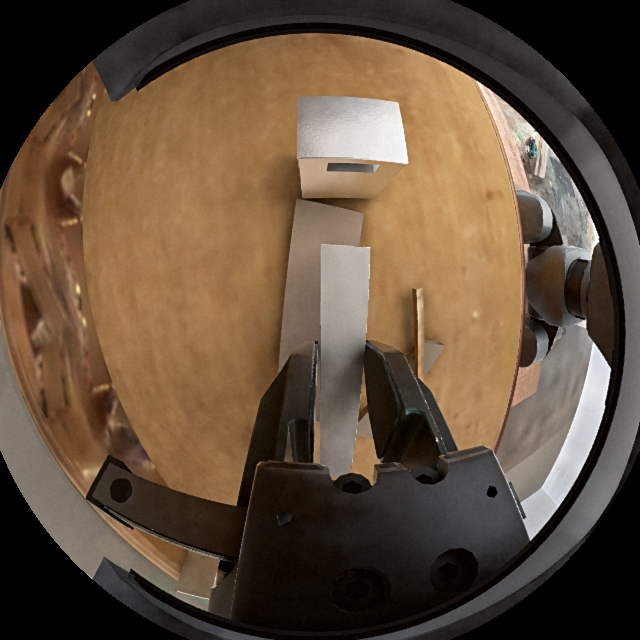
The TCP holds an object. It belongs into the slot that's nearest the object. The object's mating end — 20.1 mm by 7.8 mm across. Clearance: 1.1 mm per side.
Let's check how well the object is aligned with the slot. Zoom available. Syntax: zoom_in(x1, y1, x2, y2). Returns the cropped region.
zoom_in(170, 120, 550, 500)
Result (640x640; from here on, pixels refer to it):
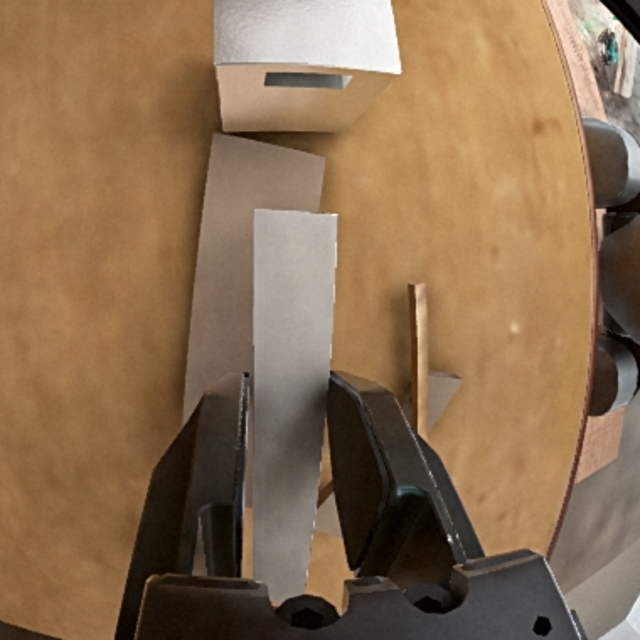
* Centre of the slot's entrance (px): (307, 80)
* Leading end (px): (296, 211)
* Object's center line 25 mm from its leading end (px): (293, 310)
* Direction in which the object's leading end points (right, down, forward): [0.02, -0.97, -0.23]
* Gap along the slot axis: 36.4 mm
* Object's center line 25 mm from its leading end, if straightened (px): (298, 310)
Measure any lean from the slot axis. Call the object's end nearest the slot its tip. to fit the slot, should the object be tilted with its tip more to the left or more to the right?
left
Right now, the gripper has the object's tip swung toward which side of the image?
Right
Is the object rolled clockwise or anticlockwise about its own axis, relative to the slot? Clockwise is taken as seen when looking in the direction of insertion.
Anticlockwise
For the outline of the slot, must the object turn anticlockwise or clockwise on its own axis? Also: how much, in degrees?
Clockwise, 11°
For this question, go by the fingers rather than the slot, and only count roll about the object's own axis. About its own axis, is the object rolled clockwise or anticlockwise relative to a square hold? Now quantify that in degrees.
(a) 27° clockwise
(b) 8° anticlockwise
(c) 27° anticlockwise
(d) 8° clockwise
b
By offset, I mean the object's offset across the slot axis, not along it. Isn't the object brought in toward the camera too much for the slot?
Yes
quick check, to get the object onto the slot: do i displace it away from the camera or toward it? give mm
away from the camera, 2.8 mm
